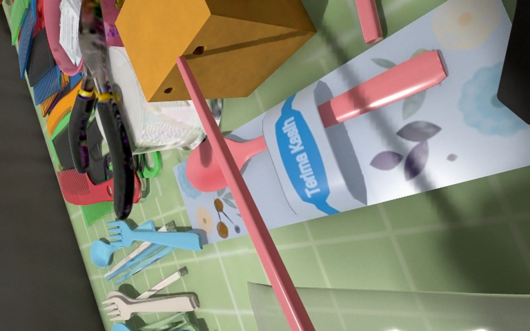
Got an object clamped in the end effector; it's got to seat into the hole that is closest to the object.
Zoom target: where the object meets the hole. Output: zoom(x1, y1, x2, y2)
zoom(130, 30, 240, 140)
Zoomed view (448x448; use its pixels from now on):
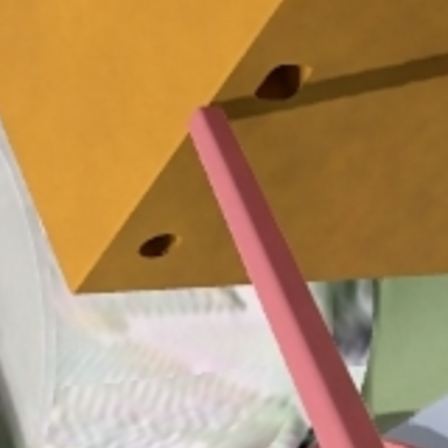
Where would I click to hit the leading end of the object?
(205, 117)
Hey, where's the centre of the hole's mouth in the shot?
(283, 82)
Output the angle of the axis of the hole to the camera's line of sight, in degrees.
60
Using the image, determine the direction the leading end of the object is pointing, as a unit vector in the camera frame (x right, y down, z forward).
[-0.42, -0.87, 0.26]
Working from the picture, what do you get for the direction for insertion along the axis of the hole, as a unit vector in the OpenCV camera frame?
[-0.41, -0.90, 0.16]
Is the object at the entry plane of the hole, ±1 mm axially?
yes
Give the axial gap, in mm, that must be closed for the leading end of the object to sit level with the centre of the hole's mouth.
0.2 mm
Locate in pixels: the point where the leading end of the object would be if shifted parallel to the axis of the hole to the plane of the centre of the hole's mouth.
(204, 115)
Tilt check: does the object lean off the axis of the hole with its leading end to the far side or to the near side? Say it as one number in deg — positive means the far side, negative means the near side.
+6
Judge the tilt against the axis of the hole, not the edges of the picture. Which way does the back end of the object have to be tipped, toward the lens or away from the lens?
Away from the lens
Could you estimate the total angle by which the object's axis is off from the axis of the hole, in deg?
6
